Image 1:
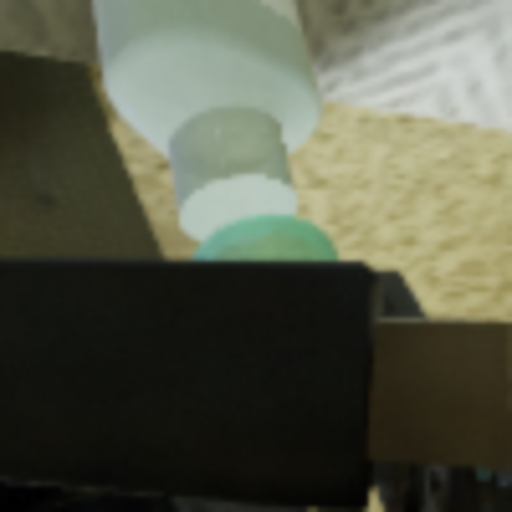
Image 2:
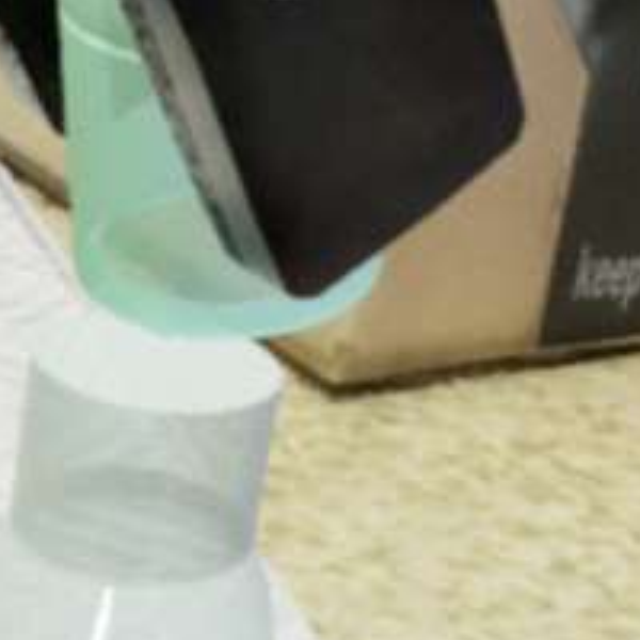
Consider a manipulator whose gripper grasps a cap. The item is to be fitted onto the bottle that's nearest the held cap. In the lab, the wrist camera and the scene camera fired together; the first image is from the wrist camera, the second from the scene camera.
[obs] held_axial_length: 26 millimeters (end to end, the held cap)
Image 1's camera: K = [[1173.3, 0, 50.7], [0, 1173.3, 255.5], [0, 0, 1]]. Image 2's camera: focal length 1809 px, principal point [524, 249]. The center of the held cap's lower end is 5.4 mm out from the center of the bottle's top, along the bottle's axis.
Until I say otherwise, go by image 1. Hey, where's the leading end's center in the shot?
[262, 269]
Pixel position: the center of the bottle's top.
[237, 211]
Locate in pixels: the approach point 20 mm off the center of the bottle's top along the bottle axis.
[260, 328]
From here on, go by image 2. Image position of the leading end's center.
[229, 259]
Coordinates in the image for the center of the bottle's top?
[160, 359]
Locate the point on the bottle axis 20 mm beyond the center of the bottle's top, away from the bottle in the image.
[201, 87]
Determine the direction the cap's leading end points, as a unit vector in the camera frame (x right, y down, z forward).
[-0.07, 0.86, 0.50]
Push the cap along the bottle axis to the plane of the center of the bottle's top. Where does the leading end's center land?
[219, 327]
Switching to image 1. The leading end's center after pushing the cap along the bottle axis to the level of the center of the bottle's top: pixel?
[256, 240]
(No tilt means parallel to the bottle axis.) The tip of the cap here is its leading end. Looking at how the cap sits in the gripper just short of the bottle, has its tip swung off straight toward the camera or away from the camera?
Its tip has swung 14° away from the camera.
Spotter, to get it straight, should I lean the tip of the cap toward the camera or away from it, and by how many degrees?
Toward the camera, 14°
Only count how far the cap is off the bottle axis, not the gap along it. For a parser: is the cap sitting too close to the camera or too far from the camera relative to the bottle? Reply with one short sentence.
It is too far from the camera.
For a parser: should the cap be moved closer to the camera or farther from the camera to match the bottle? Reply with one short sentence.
It should be moved closer to the camera.
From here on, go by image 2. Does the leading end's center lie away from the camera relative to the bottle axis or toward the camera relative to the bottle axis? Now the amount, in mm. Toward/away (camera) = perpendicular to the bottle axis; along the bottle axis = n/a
Away, 8 mm
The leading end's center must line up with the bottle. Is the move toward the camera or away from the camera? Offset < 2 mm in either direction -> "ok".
Toward
